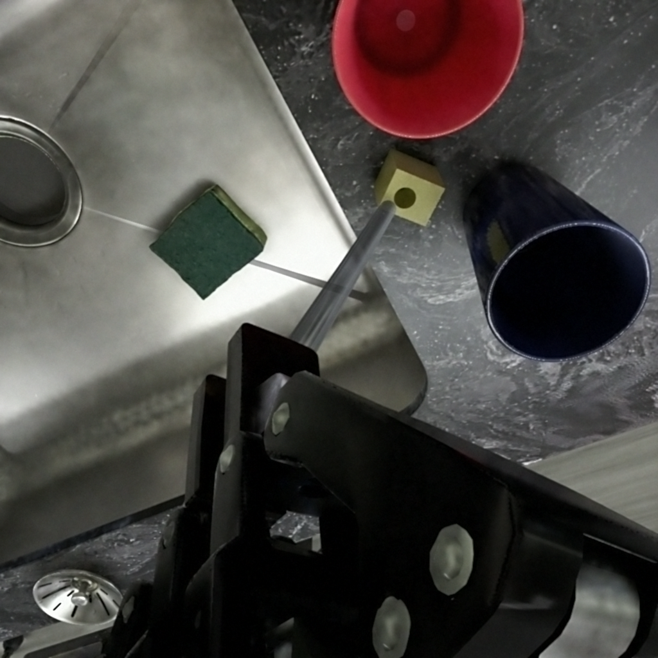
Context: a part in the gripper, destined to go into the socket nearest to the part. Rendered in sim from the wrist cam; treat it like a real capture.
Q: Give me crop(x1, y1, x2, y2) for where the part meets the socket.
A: crop(330, 160, 440, 270)
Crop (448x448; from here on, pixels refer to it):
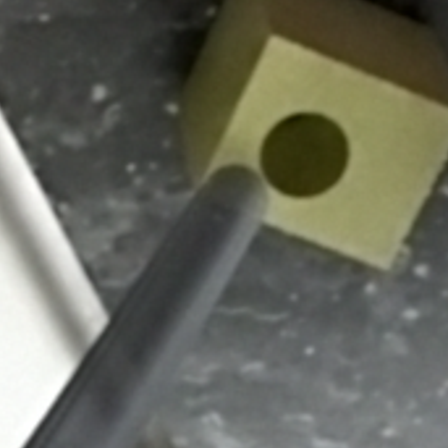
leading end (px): [235, 198]
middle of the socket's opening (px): [304, 155]
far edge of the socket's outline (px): [314, 197]
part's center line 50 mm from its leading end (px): [174, 294]
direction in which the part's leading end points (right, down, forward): [0.23, -0.40, 0.89]
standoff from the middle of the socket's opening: 2.3 mm
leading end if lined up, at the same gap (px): [306, 161]
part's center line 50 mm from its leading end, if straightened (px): [268, 354]
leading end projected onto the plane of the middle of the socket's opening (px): [233, 192]

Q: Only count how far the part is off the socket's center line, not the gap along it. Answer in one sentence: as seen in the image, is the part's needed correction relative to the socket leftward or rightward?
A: Its needed correction is rightward.

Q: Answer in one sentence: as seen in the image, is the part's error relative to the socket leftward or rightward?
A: Its error is leftward.

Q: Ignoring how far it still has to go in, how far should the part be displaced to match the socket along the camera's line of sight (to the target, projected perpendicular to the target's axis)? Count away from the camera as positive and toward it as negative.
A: -2.3 mm

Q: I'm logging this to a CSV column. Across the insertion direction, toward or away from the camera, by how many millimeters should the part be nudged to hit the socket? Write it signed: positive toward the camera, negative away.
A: 2.3

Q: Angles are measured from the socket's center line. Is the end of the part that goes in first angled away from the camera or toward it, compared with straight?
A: away

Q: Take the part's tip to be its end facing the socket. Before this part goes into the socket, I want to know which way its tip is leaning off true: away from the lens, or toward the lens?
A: Away from the lens

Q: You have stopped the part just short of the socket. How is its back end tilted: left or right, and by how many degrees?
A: Left, 10°
